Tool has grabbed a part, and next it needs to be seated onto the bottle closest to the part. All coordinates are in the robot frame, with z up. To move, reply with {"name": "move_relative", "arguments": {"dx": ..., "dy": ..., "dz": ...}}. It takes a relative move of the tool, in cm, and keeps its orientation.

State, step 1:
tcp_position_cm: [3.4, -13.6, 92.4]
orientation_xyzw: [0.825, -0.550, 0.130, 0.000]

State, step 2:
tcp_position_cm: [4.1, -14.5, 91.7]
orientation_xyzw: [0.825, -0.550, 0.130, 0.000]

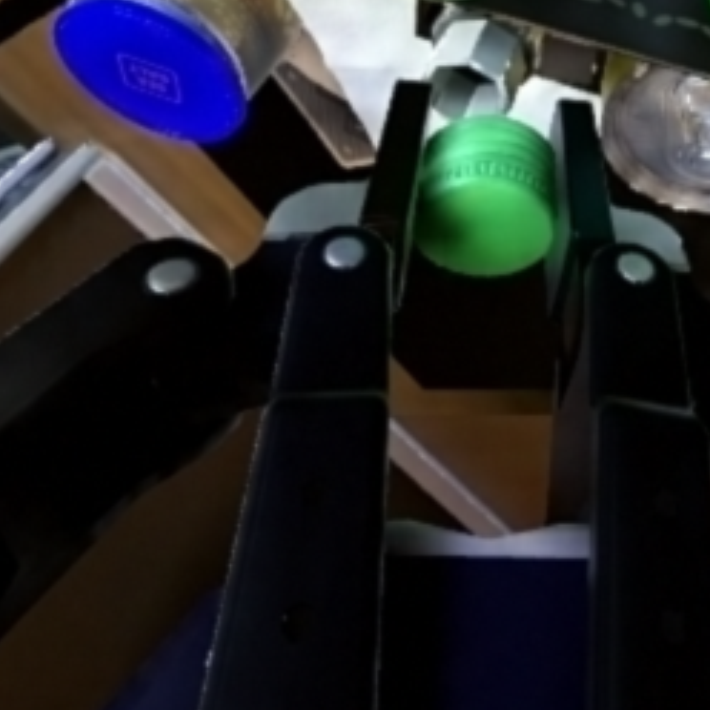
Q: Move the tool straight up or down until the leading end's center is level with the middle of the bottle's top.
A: {"name": "move_relative", "arguments": {"dx": 0.0, "dy": 0.0, "dz": -1.7}}
